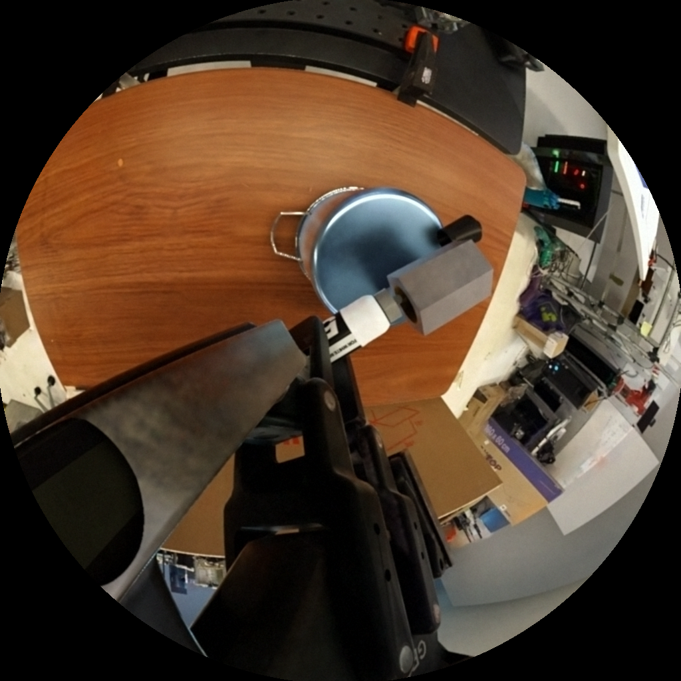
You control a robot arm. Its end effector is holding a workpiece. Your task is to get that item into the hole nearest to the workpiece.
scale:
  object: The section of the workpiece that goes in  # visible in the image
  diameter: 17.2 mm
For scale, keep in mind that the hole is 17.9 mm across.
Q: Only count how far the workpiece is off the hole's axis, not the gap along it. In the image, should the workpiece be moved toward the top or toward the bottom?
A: Bottom

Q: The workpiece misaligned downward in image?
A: No

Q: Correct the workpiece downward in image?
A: Yes

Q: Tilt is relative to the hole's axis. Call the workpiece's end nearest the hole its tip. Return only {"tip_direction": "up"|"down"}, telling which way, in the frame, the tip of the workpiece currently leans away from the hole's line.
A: {"tip_direction": "up"}

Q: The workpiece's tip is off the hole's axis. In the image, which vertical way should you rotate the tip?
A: Down

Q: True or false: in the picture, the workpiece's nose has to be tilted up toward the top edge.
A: False

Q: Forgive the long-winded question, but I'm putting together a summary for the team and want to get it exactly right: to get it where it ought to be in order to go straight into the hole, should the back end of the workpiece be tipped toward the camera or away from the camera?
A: Toward

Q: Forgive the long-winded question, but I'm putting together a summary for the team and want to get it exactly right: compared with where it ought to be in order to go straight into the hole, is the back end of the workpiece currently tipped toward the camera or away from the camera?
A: Away

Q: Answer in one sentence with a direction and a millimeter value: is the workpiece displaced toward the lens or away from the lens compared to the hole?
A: It is displaced 4.4 mm toward the lens.

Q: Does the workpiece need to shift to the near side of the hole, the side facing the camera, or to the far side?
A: far
